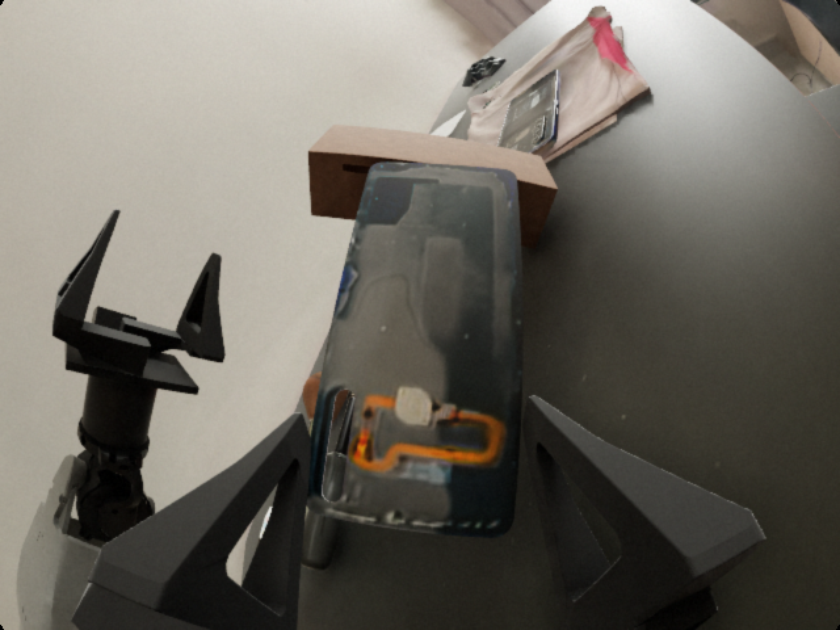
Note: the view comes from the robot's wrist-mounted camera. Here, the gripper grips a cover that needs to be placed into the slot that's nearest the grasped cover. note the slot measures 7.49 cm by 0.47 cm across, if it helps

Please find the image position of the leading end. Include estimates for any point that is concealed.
[442, 164]

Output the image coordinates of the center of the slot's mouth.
[410, 175]

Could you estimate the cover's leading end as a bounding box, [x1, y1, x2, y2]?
[376, 161, 508, 169]

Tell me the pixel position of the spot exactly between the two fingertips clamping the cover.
[414, 422]

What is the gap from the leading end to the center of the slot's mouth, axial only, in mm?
11.9

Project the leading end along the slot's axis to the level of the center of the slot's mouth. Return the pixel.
[443, 155]

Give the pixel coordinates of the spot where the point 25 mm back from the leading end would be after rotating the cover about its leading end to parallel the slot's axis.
[440, 185]

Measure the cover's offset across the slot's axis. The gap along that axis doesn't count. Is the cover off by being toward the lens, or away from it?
Toward the lens, 14.9 mm.

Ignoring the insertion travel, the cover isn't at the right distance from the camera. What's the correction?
Move it farther from the camera.

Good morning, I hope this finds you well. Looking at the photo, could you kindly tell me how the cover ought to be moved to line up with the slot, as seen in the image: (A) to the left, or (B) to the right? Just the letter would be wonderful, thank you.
A

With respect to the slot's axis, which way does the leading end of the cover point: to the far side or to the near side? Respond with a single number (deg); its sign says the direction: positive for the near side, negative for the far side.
19

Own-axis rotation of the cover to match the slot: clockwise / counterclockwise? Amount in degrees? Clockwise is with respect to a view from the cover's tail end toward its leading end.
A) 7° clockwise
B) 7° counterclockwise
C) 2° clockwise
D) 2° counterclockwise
A
